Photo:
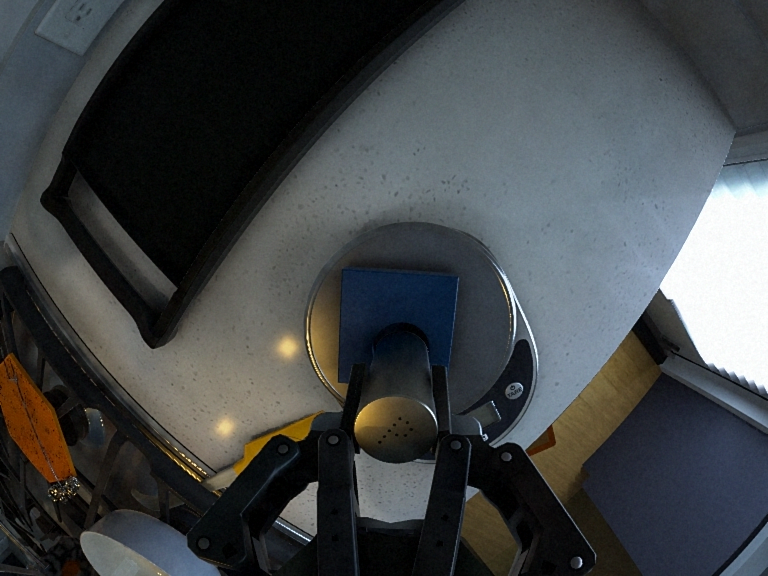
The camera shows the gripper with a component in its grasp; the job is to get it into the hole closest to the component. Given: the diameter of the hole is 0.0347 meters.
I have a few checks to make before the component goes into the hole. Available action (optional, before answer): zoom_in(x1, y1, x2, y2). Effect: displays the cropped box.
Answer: zoom_in(320, 300, 510, 490)
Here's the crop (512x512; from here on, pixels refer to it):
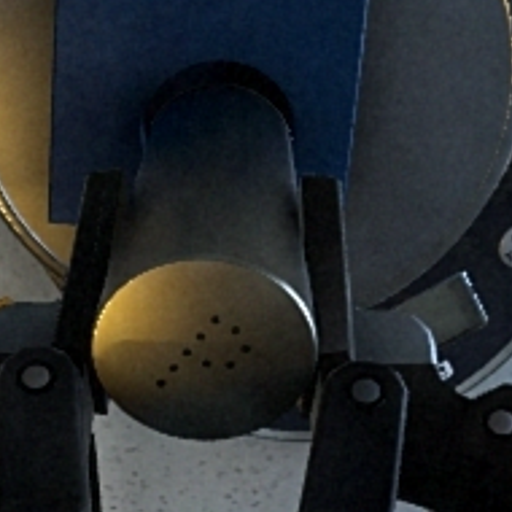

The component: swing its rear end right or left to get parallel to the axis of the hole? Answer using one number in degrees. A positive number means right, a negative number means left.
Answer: 3

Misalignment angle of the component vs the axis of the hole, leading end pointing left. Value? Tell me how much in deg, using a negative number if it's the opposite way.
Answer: -3

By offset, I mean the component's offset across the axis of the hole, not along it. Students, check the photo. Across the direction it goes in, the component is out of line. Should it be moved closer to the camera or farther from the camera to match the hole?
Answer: Closer

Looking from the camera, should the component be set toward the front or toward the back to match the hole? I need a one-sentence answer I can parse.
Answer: It should be set toward the front.

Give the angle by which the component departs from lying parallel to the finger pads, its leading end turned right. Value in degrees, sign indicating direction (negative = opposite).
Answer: 0
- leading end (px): [219, 152]
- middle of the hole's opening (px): [218, 135]
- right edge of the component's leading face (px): [292, 146]
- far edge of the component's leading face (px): [225, 219]
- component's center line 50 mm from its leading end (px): [211, 255]
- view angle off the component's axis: 21°
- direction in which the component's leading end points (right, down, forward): [0.07, -0.16, 0.98]
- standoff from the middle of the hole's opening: 4.5 mm
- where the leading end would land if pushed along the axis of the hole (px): [218, 146]
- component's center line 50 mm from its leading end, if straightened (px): [228, 254]
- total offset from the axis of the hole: 2.6 mm
